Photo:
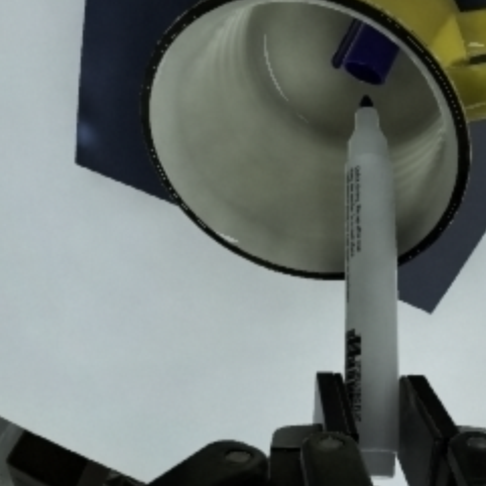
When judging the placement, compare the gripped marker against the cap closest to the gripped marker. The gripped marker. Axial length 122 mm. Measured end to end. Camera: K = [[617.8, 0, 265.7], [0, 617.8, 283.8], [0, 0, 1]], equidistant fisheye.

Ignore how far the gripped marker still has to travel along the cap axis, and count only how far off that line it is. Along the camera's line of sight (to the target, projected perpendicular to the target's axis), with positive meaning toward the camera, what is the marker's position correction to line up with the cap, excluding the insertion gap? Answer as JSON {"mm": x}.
{"mm": 3.5}
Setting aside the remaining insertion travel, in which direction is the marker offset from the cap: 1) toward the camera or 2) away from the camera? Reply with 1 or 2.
2
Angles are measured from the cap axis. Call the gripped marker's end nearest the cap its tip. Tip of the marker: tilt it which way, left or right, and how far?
21° to the right
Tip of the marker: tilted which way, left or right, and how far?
21° to the left
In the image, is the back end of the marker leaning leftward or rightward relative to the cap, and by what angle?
Rightward, 21°
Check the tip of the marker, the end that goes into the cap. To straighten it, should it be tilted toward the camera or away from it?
Toward the camera
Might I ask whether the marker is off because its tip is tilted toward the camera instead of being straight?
No
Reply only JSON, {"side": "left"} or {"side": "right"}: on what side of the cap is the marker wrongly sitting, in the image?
{"side": "right"}
